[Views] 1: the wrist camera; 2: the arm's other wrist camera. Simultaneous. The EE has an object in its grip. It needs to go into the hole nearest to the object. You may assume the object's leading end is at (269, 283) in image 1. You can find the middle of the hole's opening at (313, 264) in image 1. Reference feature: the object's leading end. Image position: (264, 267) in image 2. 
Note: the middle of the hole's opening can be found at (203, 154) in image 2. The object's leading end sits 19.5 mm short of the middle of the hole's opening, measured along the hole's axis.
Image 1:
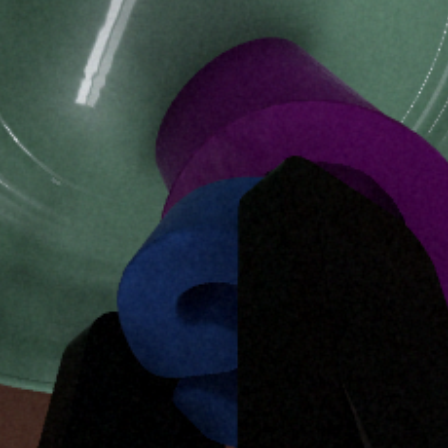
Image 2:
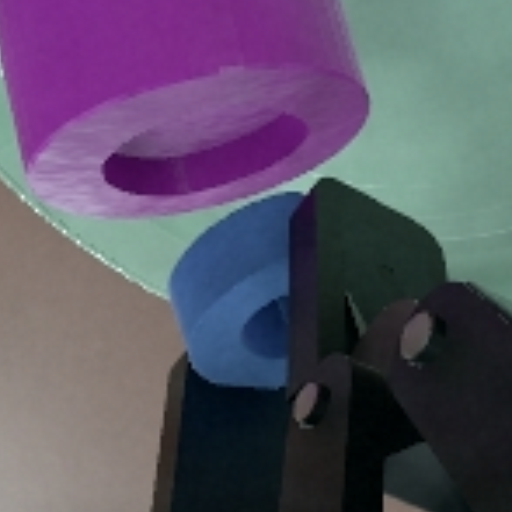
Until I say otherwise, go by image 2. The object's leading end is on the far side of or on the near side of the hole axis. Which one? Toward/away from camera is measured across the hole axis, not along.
far side
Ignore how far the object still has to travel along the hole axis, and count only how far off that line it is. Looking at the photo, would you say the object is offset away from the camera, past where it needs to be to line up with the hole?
Yes
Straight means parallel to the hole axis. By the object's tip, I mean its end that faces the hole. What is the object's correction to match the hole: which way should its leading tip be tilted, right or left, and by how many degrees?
Right, 6 degrees
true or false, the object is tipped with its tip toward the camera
false
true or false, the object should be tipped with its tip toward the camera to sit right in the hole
true
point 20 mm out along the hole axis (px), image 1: (304, 304)
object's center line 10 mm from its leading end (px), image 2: (285, 317)
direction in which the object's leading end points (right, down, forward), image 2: [-0.32, -0.78, 0.54]
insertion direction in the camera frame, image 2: [-0.25, -0.95, 0.18]
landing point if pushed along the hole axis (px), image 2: (234, 150)
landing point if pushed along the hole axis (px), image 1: (284, 249)
